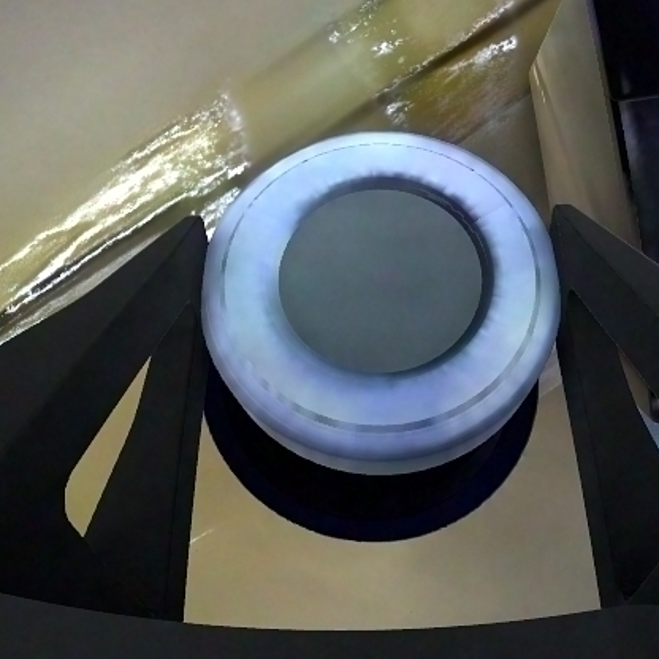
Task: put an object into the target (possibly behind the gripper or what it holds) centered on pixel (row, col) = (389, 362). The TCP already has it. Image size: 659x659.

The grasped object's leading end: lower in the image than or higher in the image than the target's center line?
Higher
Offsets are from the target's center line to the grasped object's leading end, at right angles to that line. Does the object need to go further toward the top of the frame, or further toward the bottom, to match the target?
Further toward the bottom
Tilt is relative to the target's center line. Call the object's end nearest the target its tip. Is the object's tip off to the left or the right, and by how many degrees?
The left, 5°
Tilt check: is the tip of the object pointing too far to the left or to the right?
left
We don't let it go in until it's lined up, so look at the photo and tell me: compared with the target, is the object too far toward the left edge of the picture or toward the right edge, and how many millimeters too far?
Toward the right edge, 6.2 mm
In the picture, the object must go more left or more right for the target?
More left
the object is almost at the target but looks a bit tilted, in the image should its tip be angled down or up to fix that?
its tip should be angled up.
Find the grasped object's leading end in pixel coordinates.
(380, 309)
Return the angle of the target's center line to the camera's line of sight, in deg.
16 deg
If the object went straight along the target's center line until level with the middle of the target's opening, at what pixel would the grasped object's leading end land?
(391, 297)
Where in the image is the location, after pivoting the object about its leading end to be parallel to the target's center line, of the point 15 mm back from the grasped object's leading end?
(370, 320)
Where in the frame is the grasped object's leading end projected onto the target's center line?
(346, 415)
